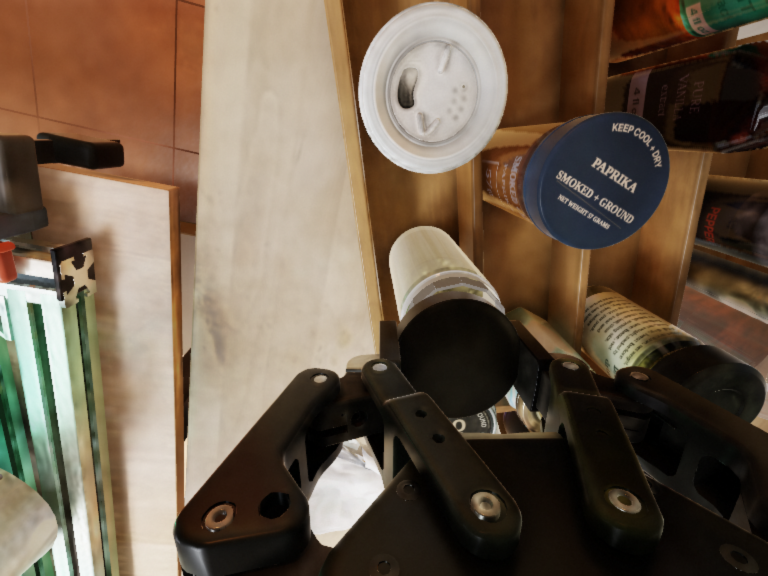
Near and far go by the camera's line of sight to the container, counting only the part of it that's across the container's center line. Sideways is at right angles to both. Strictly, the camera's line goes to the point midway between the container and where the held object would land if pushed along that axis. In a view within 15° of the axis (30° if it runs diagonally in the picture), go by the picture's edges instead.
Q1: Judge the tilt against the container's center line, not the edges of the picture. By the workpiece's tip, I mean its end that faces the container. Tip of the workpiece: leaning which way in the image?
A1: Left
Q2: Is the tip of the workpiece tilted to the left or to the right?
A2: The tip is tilted to the left.
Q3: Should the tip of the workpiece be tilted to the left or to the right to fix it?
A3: The tip should be tilted to the right.
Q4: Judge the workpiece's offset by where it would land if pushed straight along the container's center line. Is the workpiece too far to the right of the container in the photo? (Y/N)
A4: N
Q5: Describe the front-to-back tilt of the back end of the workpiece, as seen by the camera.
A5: Leaning toward the camera
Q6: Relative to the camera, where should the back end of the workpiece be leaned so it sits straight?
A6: Away from the camera
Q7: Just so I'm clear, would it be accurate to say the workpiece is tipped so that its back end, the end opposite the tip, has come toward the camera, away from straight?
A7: Yes
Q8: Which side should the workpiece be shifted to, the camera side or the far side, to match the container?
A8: The camera side, 2.9 mm.
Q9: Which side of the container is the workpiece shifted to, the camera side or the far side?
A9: The far side, 2.9 mm.
